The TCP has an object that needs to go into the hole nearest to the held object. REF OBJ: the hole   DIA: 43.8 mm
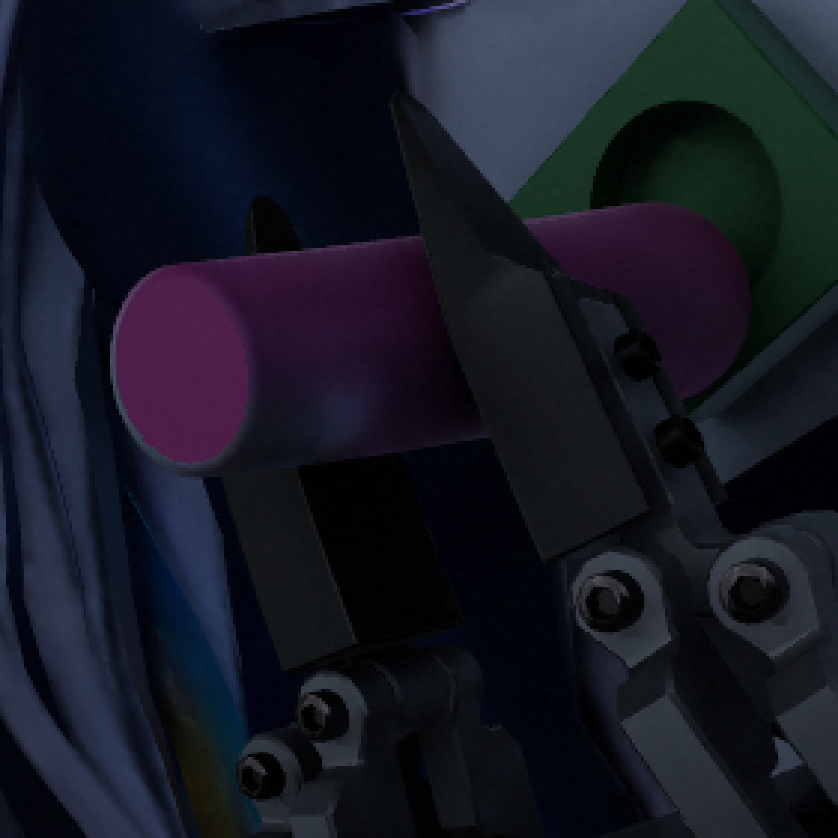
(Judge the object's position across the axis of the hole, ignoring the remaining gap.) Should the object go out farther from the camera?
No
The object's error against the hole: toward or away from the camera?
Away
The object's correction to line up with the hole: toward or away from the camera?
Toward
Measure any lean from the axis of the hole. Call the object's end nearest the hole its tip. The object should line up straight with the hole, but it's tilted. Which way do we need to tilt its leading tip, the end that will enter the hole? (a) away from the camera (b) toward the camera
b
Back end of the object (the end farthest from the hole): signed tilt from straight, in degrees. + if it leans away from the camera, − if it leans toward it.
-12°
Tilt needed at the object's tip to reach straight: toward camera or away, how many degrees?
Toward, 12°
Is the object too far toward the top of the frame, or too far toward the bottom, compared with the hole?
Too far toward the bottom
